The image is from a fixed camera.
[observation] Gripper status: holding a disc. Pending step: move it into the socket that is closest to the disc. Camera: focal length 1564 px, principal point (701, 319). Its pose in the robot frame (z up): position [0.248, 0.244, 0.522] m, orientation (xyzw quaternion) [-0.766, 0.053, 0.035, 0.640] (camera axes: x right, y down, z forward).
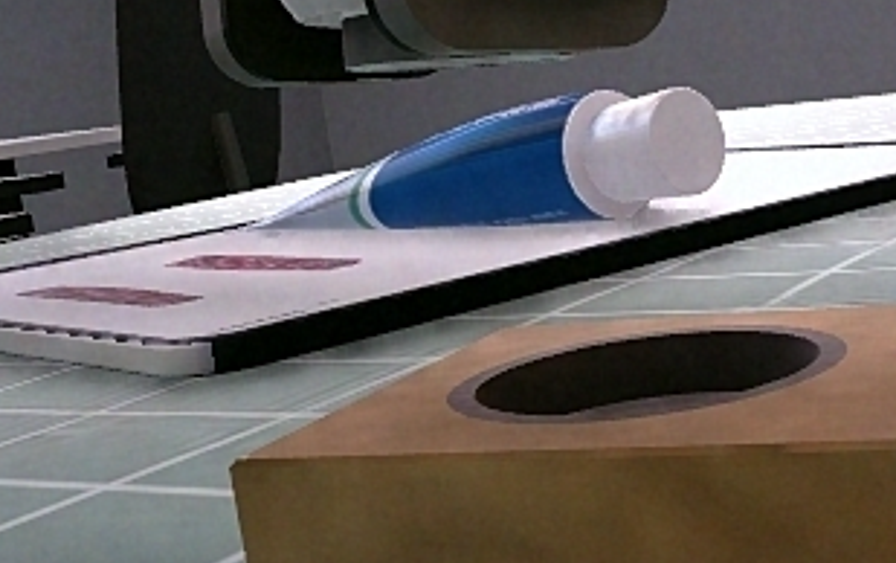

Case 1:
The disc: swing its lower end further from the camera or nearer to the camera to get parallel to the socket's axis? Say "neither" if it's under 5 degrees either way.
neither
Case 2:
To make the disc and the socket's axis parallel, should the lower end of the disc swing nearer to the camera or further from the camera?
further
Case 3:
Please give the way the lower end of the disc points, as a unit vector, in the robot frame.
[-0.06, -0.05, -1.00]
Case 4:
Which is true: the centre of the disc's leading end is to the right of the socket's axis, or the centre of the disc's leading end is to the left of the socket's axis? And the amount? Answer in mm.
13 mm left
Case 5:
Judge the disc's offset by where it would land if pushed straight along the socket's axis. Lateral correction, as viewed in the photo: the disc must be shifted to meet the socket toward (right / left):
Right
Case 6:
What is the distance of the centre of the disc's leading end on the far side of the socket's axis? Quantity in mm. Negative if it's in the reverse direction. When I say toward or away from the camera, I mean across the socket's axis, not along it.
-8
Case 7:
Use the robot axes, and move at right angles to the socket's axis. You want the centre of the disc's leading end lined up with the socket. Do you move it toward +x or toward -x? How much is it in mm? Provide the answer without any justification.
12 mm +x
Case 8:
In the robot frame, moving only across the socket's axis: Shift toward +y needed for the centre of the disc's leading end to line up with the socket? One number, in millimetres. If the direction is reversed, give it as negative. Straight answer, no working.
9
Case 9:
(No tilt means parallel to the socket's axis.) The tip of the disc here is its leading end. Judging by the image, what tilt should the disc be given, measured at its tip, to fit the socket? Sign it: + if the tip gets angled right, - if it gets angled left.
4°
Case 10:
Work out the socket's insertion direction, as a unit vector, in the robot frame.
[0.00, 0.00, -1.00]
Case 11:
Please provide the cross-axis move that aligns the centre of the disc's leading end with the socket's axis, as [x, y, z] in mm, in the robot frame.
[11.9, 8.7, 0.0]
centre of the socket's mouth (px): (647, 369)
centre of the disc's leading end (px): (461, 63)
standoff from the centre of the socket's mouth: 30 mm
